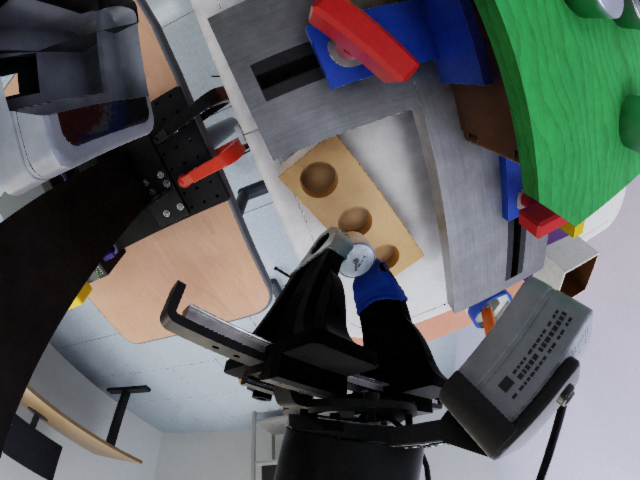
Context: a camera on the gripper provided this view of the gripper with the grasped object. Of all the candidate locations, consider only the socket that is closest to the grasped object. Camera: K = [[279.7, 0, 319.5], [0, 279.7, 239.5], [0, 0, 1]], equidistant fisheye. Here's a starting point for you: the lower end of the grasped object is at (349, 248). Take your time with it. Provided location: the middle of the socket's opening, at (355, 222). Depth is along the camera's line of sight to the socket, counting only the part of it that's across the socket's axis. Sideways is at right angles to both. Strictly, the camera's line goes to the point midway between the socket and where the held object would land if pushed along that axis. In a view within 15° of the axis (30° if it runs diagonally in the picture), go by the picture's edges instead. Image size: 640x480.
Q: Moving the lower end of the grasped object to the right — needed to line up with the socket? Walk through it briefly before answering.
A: Leading end at (349, 248), socket at (355, 222)
Gap along the axis ≈ 33.1 mm
Pushed straight in, it lands at (340, 224)
Its miss has a component of 14.1 px to the left
Scale that way ≈ 1.37 px/mm
Offset = 14.1 / 1.37 = 10.3 mm
=> yes
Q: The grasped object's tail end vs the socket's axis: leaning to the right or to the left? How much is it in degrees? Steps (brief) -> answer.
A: Leading end at (349, 248)
20 mm back along its center line: (359, 265)
If it were straight, that would be at (355, 267)
The difference has a component of 3.5 px to the right
At about 1.77 px/mm, that's 3.5 / 1.77 = 2.0 mm
Its tail end leans asin(2.0 / 20) = 6° that way, so its leading end points to the left
=> 6° right
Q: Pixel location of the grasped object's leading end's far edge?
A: (355, 263)
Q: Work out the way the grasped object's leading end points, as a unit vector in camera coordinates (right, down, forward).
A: [-0.19, -0.46, 0.87]
